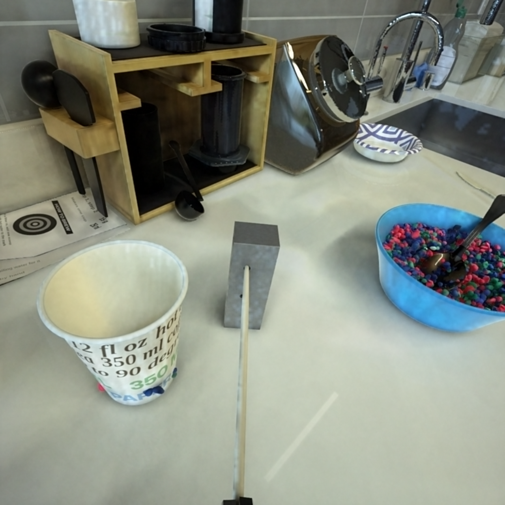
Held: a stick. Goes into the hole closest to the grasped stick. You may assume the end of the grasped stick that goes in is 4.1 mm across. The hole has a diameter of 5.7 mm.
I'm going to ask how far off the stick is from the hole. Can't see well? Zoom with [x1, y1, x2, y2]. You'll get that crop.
[180, 220, 280, 320]
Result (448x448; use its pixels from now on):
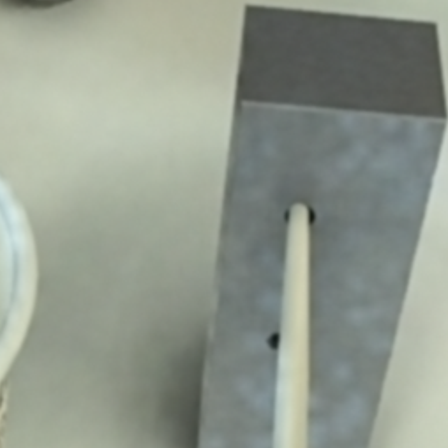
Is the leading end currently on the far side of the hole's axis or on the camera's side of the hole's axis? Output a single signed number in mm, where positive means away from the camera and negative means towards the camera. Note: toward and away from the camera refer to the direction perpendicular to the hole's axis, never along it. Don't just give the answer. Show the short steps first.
Leading end at (298, 209), hole at (300, 216)
Gap along the axis ≈ 0.2 mm
Pushed straight in, it lands at (298, 208)
Its miss has a component of 8.0 px towards the camera
Scale that way ≈ 3.9 px/mm
Offset = 8.0 / 3.9 = 2.1 mm
Answer: -2.1
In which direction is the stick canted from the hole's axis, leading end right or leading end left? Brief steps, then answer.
Leading end at (298, 209)
50 mm back along its center line: (290, 426)
If it were straight, that would be at (299, 429)
The difference has a component of 8.6 px left
At about 6.32 px/mm, that's 8.6 / 6.32 = 1.4 mm
Its tail end leans asin(1.4 / 50) = 2° that way, so its leading end points right
Answer: Right
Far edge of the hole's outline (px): (300, 227)
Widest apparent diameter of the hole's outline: 31 px
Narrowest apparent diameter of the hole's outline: 22 px
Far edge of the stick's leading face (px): (298, 215)
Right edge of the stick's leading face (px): (308, 209)
